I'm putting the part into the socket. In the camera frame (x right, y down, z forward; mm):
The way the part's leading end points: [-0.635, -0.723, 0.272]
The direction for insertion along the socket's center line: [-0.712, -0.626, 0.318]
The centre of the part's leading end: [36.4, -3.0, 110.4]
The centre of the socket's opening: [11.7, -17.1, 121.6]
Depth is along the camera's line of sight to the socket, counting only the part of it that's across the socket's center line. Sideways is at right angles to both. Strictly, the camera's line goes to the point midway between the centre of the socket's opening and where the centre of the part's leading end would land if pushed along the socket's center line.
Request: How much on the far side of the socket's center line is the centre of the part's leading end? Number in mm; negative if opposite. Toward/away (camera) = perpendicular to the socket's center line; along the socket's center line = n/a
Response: -0.6
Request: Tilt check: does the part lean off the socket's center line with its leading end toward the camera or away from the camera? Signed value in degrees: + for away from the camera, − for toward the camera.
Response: -1.2
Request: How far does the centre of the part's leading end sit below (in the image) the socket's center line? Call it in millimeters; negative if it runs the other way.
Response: -6.0
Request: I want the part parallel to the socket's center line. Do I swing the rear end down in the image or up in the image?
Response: Up
